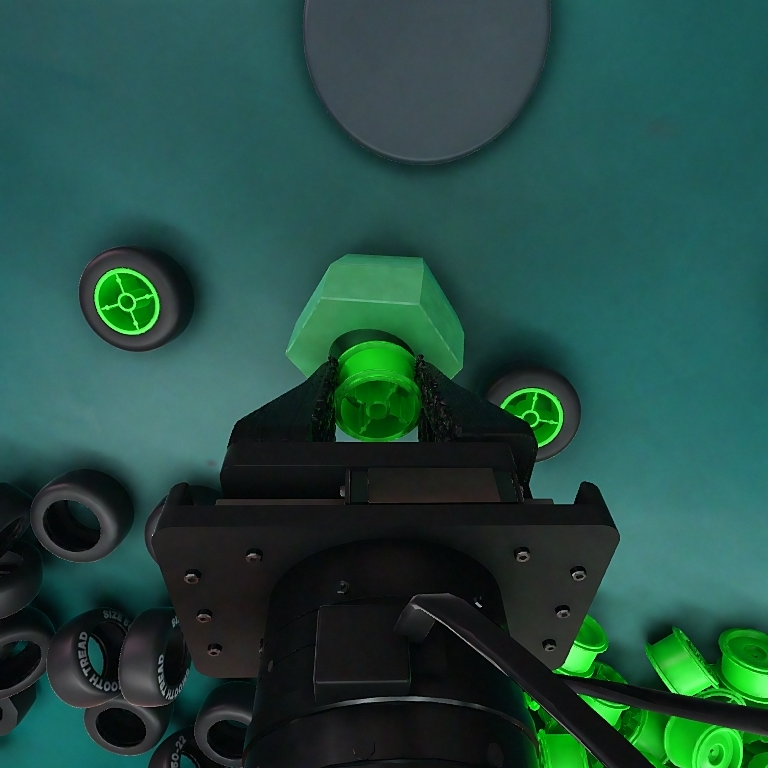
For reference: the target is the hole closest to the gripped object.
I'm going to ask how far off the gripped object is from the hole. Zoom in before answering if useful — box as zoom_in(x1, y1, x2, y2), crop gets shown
zoom_in(280, 280, 450, 450)
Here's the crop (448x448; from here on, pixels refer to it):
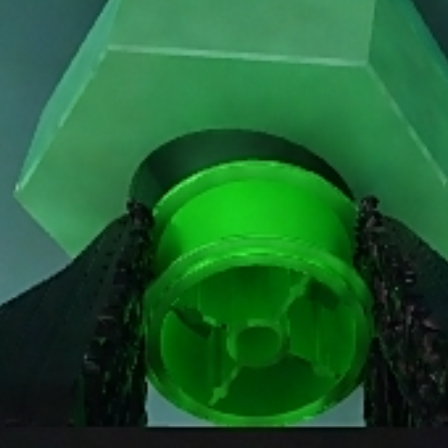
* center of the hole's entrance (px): (243, 216)
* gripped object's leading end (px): (253, 251)
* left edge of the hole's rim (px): (128, 194)
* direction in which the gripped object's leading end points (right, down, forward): [-0.04, -0.60, 0.80]
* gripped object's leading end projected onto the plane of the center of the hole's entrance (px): (260, 217)

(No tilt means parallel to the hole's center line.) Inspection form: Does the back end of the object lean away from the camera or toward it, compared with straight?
The back end leans 12° toward the camera.

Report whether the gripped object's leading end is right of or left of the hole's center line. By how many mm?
right, 2.6 mm

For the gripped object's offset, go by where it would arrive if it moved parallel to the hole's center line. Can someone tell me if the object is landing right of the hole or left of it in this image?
It's landing right of it.

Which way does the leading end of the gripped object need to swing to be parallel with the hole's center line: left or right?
right

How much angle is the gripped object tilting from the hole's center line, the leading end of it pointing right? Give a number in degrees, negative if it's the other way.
-8
